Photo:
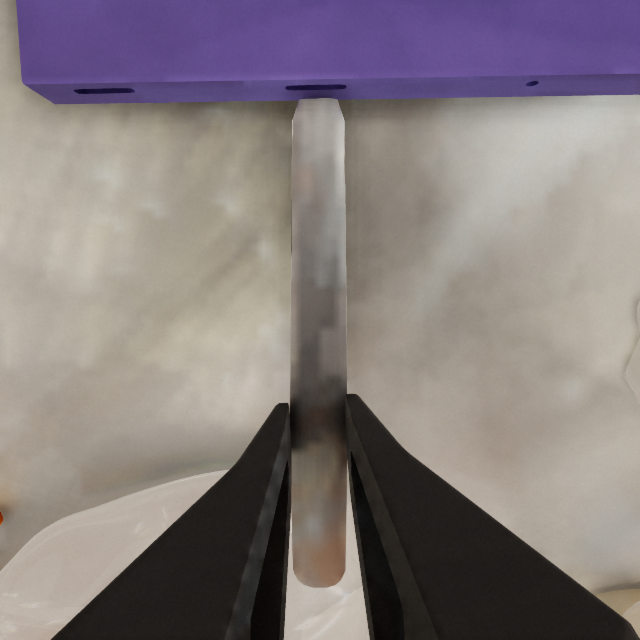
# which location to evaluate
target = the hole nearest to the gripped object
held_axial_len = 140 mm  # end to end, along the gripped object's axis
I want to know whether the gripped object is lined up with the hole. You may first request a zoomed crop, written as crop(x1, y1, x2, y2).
crop(170, 20, 430, 280)
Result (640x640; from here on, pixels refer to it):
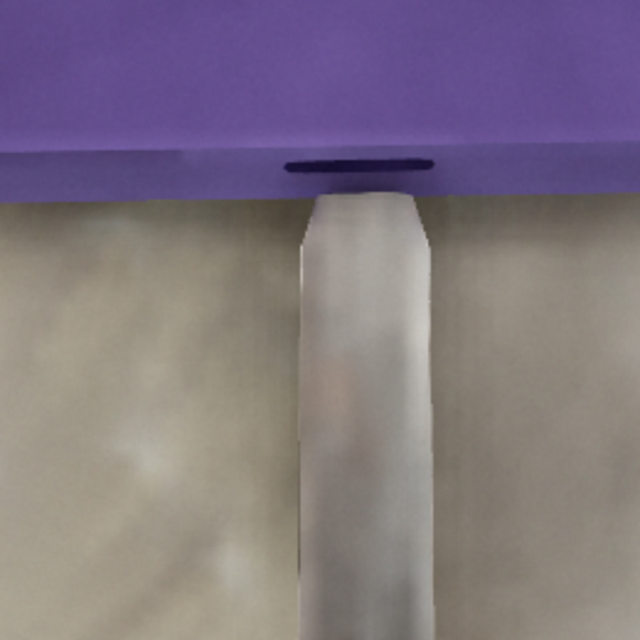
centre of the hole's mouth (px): [359, 166]
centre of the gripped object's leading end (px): [364, 193]
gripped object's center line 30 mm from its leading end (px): [365, 549]
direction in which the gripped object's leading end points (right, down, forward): [0.00, -0.94, -0.35]
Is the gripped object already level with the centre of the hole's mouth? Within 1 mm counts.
yes
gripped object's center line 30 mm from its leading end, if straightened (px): [367, 553]
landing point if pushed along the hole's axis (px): [364, 186]
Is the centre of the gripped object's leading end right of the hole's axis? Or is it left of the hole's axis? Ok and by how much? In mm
0 mm
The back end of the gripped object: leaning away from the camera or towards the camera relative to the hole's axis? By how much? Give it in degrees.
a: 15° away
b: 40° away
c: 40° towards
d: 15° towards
a
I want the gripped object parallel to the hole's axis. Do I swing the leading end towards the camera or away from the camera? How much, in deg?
away, 15°
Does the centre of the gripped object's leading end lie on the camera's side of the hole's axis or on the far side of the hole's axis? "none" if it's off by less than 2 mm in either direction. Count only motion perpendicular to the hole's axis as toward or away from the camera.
far side
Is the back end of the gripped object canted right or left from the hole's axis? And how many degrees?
0°
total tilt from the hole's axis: 15°
